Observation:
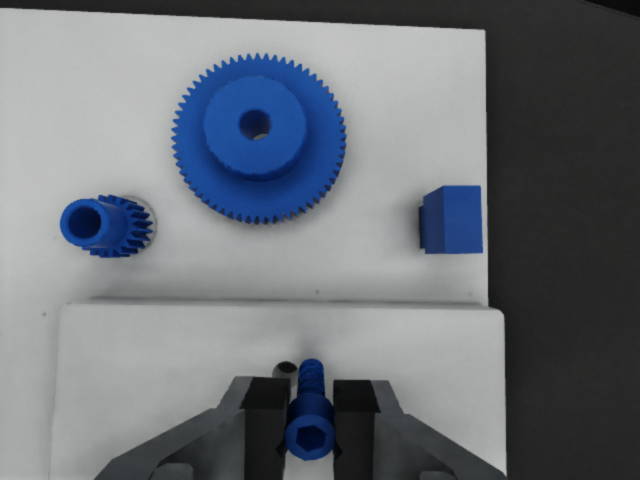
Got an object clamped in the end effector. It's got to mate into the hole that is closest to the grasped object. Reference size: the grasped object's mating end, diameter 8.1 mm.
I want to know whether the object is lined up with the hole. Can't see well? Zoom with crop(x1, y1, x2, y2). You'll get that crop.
crop(240, 330, 360, 450)
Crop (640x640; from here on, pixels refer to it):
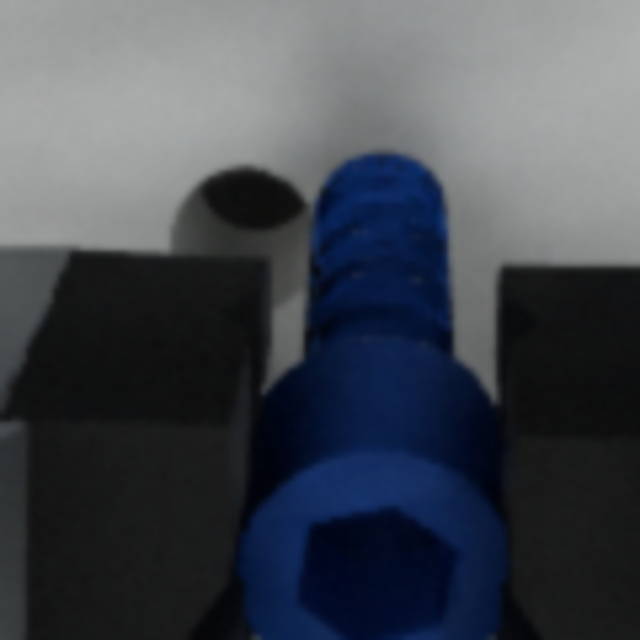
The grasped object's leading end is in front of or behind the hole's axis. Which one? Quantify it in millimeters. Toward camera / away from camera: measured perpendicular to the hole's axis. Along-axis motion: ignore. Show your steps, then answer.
Leading end at [380, 207], hole at [243, 242]
Gap along the axis ≈ 2.5 mm
Pushed straight in, it lands at [379, 192]
Its miss has a component of 60.7 px toward the viewer
Scale that way ≈ 16.28 px/mm
Offset = 60.7 / 16.28 = 3.7 mm
Answer: in front, 3.7 mm
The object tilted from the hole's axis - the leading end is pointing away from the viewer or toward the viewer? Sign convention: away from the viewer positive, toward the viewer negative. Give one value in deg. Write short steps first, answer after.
If it were straight, the object would be seen about 20° from end-on
It's seen about 32° from end-on
Its back end leans 32 - 20 = 12° away from the viewer, so its leading end points toward the viewer
Answer: -12
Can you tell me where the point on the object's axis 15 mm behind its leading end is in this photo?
[377, 373]
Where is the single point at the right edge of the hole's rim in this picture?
[315, 248]
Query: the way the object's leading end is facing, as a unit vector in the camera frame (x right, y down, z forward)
[-0.02, -0.17, 0.99]
